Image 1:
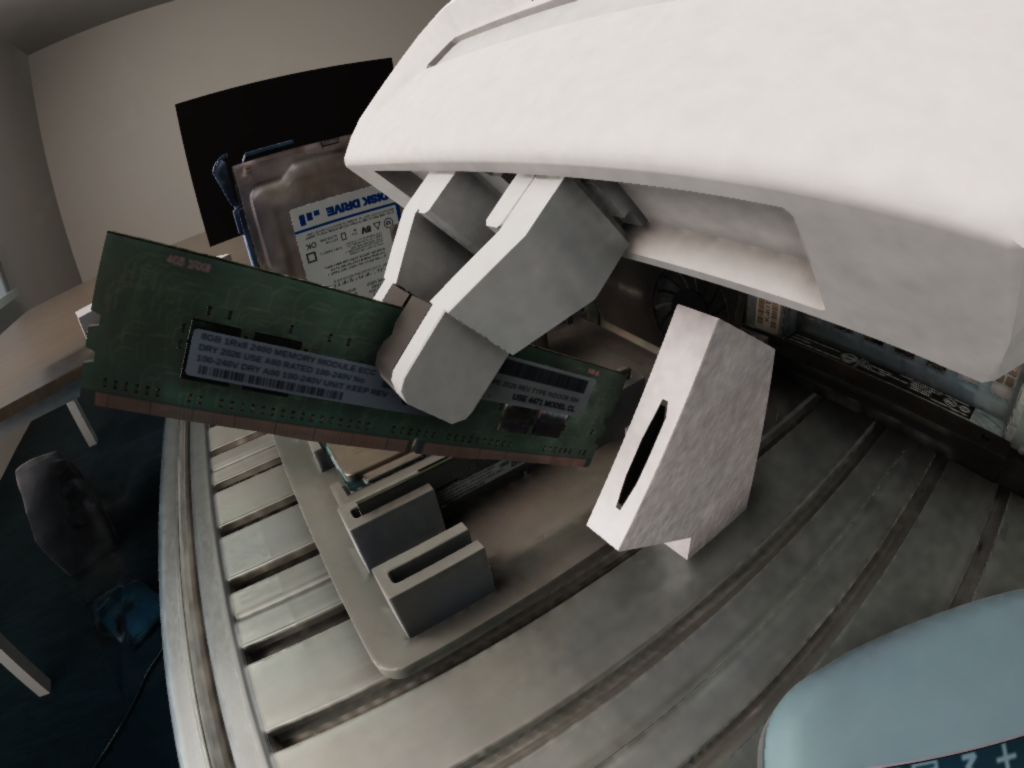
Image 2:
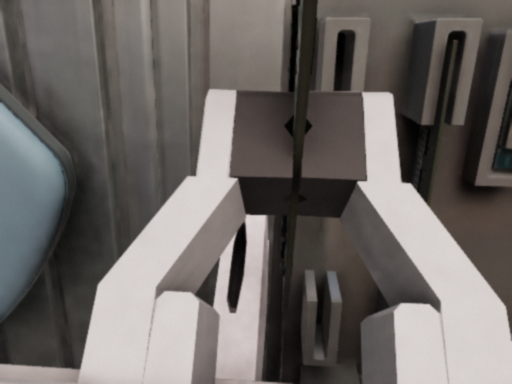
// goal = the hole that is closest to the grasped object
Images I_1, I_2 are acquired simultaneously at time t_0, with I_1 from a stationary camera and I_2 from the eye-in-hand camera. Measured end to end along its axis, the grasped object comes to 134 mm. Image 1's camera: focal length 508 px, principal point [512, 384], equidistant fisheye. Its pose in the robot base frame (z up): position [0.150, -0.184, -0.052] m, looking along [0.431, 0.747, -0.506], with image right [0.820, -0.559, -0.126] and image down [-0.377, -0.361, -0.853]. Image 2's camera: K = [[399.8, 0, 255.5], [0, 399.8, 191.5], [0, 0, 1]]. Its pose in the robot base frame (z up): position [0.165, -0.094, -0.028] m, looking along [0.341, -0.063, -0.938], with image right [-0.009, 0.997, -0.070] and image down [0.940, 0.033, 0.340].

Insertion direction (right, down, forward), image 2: [0.03, 0.62, 0.79]
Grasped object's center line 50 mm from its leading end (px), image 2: [292, 178]
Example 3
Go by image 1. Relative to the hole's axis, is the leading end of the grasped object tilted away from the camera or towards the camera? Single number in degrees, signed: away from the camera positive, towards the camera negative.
1
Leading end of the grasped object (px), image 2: [285, 273]
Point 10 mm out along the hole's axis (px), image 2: [236, 247]
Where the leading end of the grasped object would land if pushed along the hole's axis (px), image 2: [285, 274]
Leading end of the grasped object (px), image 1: [606, 421]
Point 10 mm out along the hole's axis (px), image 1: [620, 455]
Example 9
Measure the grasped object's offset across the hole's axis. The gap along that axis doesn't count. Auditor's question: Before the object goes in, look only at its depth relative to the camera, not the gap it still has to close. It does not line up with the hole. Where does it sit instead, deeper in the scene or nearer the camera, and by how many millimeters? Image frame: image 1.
Deeper in the scene, 13.4 mm
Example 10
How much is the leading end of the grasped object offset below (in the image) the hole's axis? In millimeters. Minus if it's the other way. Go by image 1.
-9.3
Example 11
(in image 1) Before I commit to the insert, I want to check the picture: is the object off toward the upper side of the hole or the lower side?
It's off toward the upper side in the picture.
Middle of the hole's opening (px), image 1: [641, 456]
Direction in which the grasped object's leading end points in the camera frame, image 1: [0.75, 0.17, 0.64]
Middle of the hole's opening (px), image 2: [238, 262]
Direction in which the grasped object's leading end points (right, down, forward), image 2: [0.03, 0.59, 0.81]
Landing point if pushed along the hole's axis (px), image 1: [608, 421]
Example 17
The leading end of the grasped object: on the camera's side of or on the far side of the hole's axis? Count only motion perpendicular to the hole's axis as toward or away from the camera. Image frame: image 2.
Camera's side
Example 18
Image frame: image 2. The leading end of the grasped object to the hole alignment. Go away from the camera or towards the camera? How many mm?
Away, 5.3 mm
